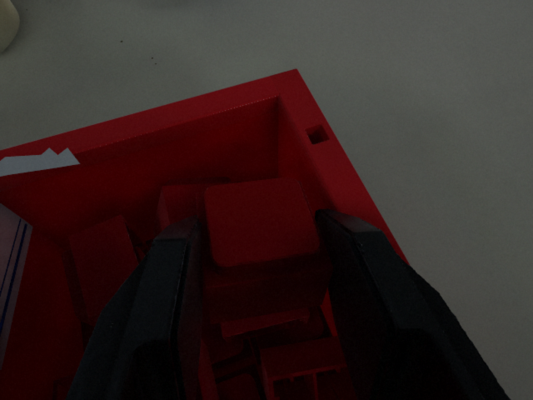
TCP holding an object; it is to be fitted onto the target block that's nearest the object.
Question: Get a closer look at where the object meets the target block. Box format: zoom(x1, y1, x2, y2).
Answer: zoom(130, 190, 320, 380)
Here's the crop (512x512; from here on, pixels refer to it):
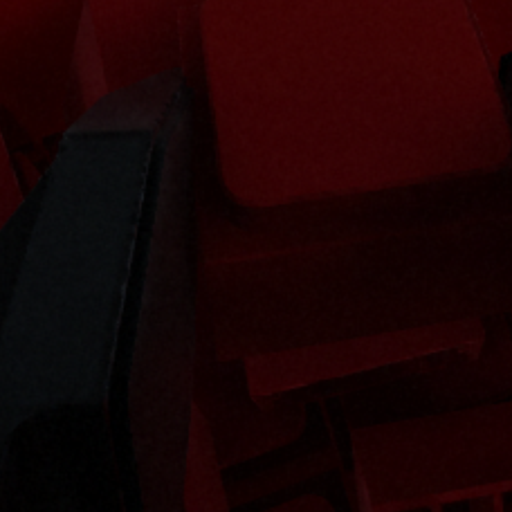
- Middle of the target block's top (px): (352, 294)
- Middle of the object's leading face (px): (344, 206)
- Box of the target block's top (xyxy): [224, 199, 487, 399]
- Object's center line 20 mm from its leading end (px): (348, 92)
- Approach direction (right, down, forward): [0.03, 0.48, 0.87]
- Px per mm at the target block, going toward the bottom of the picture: 7.7
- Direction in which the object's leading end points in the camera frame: [-0.04, 0.68, 0.73]
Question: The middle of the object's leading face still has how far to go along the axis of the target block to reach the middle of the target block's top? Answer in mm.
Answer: Hard to tell when looking along the axis: about 16 to 30 mm. A look from the side would help.
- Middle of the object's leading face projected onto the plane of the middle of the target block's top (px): (353, 267)
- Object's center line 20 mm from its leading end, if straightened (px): (334, 136)
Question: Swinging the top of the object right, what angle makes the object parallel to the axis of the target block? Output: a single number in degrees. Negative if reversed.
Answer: -3.6
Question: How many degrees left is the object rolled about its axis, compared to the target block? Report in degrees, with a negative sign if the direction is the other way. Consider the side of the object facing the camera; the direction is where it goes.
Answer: 2.2
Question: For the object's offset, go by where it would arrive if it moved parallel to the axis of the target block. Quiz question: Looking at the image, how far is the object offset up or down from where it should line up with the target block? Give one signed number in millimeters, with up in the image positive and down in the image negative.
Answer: +4 mm
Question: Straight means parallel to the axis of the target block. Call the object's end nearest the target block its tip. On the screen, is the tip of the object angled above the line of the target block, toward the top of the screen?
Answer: No
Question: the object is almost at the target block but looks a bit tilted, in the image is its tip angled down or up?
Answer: its tip is angled down.
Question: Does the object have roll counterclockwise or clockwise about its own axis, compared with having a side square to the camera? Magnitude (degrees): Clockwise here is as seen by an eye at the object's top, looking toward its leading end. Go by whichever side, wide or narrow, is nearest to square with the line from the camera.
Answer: Counterclockwise, 12.1°
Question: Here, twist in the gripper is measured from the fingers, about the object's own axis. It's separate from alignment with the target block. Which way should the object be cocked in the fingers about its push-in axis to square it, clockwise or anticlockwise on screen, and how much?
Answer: clockwise, 7.4°
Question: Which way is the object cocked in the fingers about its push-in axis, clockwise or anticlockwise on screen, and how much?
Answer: anticlockwise, 7.4°
